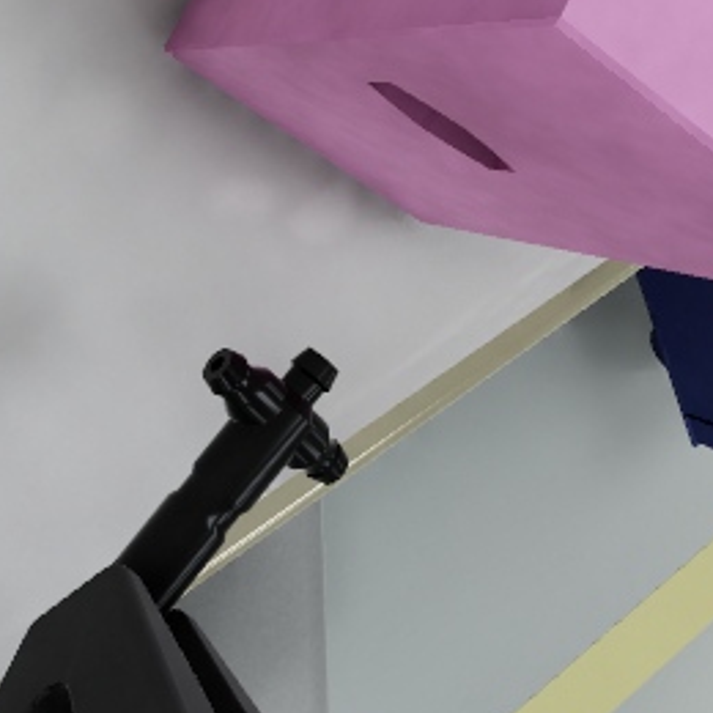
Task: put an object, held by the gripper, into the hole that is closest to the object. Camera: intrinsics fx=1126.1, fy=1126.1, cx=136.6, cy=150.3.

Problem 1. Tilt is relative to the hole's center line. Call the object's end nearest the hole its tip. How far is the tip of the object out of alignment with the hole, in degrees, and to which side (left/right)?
11 degrees, right

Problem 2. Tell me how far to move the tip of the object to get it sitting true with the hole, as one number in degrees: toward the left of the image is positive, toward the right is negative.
11°

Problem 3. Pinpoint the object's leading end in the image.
[323, 359]

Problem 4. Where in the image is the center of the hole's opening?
[442, 127]

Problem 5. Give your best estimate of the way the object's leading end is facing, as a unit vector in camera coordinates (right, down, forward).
[0.65, -0.75, 0.14]

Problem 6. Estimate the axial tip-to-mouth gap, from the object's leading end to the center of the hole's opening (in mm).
32.7

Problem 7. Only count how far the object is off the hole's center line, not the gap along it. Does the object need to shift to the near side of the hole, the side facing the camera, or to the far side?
far

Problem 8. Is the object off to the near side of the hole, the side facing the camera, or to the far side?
near

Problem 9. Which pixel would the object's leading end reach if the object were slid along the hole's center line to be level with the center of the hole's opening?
[446, 120]

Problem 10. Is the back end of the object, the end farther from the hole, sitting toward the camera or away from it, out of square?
Toward the camera

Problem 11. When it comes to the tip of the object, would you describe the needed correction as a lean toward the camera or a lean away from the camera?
Toward

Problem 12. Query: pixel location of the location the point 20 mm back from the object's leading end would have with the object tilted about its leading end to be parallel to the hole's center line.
[244, 513]
